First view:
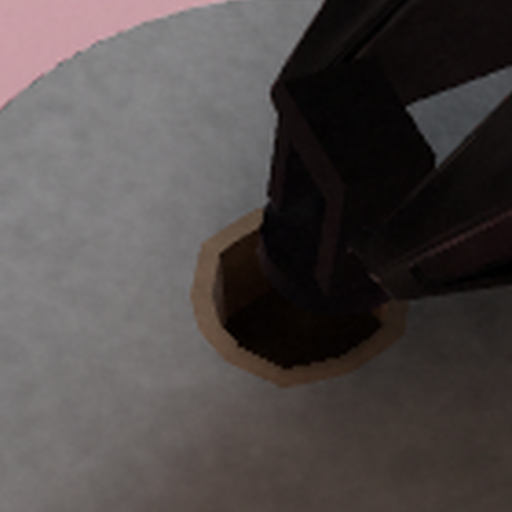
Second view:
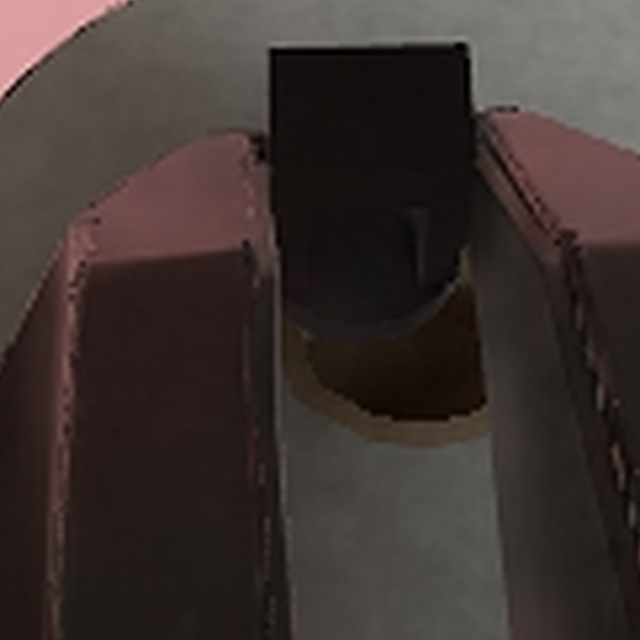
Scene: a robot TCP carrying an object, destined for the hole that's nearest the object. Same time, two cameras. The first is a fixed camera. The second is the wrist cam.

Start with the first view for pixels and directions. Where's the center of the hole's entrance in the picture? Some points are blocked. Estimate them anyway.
(301, 289)

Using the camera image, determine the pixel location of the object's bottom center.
(335, 256)

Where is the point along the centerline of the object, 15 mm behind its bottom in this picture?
(357, 128)

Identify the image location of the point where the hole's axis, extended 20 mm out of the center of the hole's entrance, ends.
(295, 132)

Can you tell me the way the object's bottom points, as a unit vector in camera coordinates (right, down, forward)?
[-0.18, 0.65, 0.74]

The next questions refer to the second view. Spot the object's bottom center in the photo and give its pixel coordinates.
(357, 253)

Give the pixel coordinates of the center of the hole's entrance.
(414, 320)

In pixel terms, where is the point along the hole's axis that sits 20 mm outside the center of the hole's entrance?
(446, 118)

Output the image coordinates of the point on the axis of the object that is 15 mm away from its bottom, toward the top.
(370, 116)

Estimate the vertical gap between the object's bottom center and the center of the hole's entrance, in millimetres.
9.0 mm

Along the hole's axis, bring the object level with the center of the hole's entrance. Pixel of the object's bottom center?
(348, 336)

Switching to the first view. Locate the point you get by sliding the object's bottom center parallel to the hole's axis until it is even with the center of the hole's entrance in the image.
(336, 322)

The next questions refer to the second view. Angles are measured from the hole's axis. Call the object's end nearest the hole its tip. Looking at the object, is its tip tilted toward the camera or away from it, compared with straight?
away

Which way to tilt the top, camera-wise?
Away from the camera.

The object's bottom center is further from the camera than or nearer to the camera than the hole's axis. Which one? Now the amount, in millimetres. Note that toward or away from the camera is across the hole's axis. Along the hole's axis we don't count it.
Nearer, 1.7 mm

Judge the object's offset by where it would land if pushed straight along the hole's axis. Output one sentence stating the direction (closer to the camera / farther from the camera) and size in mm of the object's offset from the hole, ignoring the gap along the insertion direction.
The object is 1.7 mm closer to the camera.

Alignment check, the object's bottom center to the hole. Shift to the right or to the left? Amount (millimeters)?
Right, 3.8 mm

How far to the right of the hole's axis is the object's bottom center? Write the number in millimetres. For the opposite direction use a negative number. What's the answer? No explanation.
-3.8
